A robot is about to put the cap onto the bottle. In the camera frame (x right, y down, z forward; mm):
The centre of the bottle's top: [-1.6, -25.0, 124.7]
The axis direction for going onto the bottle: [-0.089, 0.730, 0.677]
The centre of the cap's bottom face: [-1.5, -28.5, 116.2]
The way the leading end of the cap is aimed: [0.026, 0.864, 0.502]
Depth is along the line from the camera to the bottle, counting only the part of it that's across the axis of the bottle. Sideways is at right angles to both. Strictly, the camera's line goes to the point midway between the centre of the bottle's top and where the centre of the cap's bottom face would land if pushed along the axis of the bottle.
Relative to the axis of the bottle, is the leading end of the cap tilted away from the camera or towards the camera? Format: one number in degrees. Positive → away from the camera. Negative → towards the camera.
-12
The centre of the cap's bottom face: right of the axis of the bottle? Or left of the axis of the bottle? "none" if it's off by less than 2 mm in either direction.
none
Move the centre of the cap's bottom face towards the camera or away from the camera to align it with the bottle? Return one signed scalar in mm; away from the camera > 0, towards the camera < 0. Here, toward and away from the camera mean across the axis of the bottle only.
3.9
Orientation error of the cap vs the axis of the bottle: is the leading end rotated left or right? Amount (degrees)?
Right, 7 degrees
